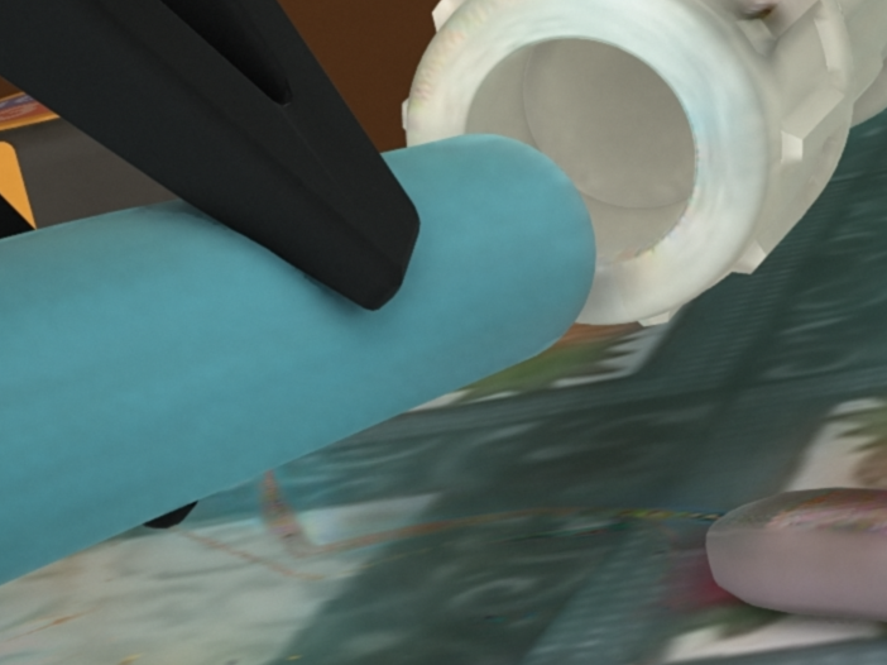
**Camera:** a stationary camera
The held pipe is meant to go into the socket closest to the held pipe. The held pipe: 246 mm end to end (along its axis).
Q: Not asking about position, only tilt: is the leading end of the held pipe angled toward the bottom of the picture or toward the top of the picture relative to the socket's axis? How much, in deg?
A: 11 deg down
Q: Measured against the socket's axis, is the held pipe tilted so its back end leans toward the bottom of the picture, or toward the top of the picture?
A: up
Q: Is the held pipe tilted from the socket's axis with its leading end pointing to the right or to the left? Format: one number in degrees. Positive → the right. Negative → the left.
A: 2
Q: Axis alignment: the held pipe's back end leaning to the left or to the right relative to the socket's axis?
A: left
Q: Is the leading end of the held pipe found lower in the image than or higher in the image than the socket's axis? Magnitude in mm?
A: 4.4 mm lower
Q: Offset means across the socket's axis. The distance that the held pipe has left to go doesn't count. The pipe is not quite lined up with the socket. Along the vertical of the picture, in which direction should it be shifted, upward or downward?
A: Upward
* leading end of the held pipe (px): (485, 249)
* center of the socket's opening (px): (578, 153)
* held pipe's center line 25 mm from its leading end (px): (378, 285)
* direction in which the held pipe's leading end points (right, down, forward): [0.35, -0.13, 0.93]
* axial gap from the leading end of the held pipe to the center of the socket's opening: 16.5 mm
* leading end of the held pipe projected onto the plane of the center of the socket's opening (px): (545, 194)
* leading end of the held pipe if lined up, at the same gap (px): (519, 206)
